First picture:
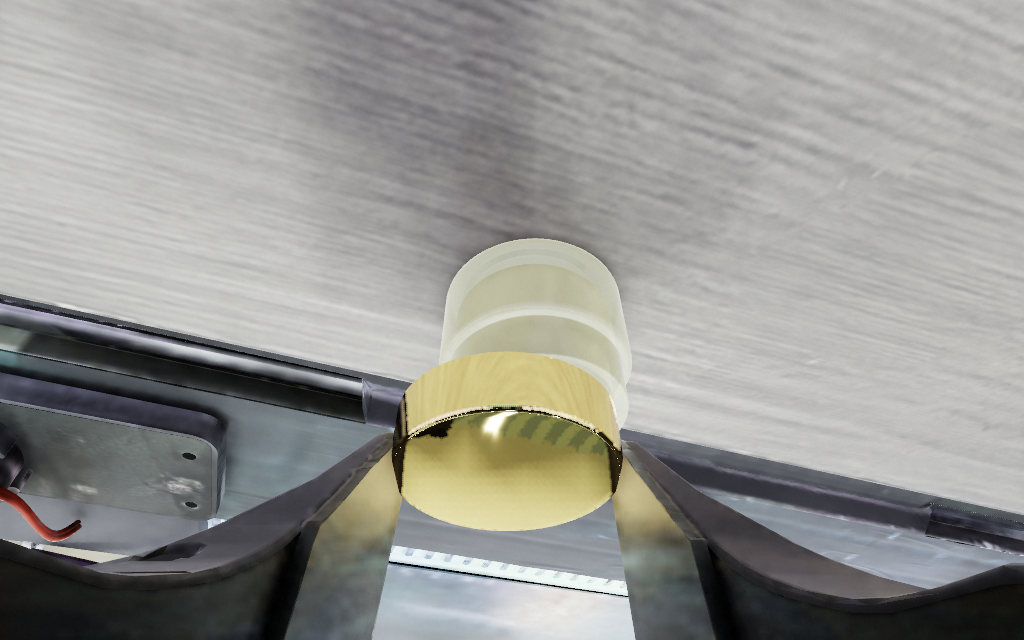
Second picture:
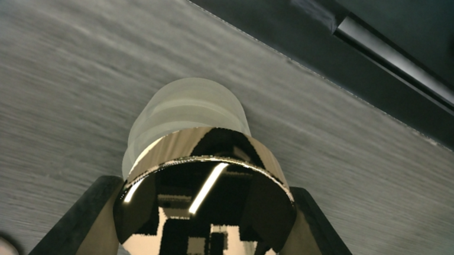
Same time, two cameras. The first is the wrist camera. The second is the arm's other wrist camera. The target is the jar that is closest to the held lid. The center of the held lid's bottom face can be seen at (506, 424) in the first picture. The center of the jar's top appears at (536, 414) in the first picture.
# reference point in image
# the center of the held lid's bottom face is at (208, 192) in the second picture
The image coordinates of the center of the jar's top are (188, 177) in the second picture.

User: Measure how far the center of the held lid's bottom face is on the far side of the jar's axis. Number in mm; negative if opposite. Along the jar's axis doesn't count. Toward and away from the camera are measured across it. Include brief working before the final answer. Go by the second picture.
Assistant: The second picture: leading end at (208, 192), jar at (188, 177)
The first picture: leading end at (506, 424), jar at (536, 414)
Let g be the gap along the axis, d the offset away from the second picture's camera, and s the offset to the right in the second picture
s ≈ 7.8 mm
In the second picture it looks 4.2 mm out along the axis: 0.68 g + 0.73 d - 0.05 s = 4.2
In the first picture it looks 2.1 mm out along the axis: 0.81 g - 0.59 d - 0.04 s = 2.1
Solving: g = 4.5 mm, d = 2.1 mm
So: 2.1
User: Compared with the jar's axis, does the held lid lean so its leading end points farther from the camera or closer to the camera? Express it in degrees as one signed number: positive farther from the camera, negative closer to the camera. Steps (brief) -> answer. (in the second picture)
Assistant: If it were straight, the held lid would be seen about 46° from end-on
It's seen about 46° from end-on
Its rear end leans 46 - 46 = 0°
So: 0
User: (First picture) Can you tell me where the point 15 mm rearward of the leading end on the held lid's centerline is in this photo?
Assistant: (506, 476)
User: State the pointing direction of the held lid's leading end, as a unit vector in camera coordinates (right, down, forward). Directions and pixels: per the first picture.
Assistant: [0.00, -0.70, 0.71]
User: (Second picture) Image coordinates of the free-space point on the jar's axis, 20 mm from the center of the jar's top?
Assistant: (180, 225)
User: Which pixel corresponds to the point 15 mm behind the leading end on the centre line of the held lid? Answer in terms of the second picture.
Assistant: (207, 229)
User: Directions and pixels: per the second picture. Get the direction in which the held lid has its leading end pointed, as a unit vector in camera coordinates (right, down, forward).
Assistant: [-0.05, -0.49, 0.87]
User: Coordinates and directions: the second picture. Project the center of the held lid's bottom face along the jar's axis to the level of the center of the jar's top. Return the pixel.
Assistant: (208, 183)
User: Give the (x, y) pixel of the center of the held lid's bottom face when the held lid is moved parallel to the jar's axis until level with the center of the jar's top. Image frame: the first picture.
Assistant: (507, 409)
